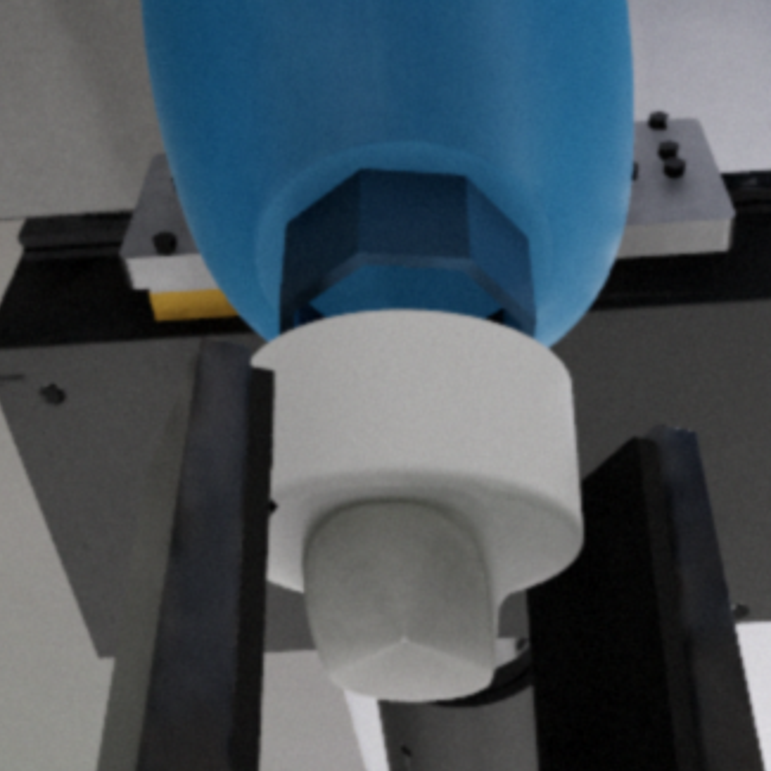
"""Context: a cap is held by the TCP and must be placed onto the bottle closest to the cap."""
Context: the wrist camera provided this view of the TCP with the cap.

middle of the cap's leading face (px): (407, 395)
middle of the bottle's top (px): (406, 352)
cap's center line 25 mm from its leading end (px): (404, 648)
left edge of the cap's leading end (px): (242, 394)
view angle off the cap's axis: 63 degrees
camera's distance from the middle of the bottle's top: 12.3 cm
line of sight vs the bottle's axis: 44 degrees
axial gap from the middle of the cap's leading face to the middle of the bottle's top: 5.9 mm
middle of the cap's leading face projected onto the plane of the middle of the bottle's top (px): (407, 352)

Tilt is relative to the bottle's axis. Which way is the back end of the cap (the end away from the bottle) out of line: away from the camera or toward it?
Away from the camera

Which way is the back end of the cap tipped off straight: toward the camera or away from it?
The back end is tipped away from the camera.
